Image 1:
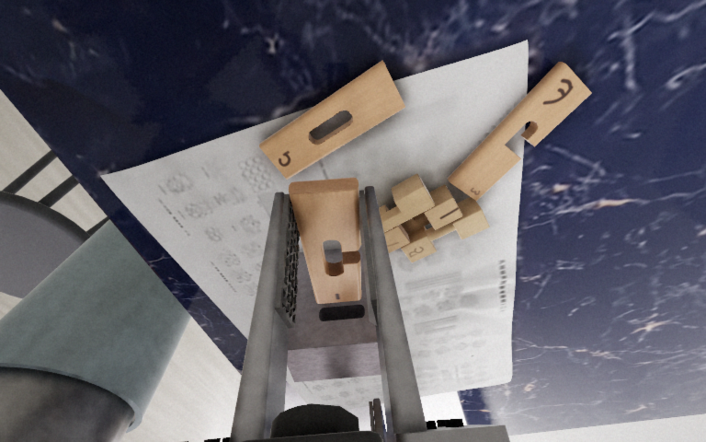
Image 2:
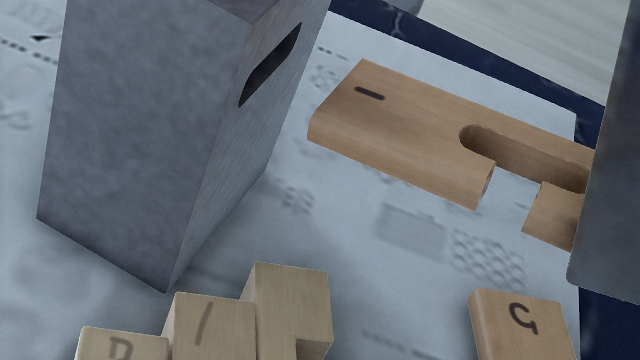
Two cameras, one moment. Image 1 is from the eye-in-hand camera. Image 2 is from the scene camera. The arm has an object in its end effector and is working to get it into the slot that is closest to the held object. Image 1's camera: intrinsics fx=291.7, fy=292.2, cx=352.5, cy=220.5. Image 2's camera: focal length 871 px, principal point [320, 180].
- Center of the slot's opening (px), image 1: [341, 312]
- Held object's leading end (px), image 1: [338, 296]
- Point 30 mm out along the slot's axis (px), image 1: [336, 282]
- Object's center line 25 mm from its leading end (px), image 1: [335, 274]
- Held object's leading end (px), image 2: [335, 97]
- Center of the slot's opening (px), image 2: [271, 63]
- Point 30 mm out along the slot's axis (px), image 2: [383, 125]
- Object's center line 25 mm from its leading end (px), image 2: [435, 138]
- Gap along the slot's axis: 17 mm
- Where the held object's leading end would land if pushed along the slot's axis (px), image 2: [271, 62]
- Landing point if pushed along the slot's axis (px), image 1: [341, 312]

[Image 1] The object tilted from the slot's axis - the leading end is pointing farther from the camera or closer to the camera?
Farther

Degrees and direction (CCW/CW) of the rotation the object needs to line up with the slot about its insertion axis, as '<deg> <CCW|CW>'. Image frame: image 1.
2 CW

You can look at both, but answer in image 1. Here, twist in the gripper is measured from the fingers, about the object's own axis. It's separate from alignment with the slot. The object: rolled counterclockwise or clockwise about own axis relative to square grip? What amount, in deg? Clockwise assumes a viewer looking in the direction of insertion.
1° counterclockwise

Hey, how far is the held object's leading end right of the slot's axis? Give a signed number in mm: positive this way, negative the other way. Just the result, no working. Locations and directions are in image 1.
0

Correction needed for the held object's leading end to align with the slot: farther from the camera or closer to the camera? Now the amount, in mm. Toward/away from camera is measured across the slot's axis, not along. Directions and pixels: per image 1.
0 mm
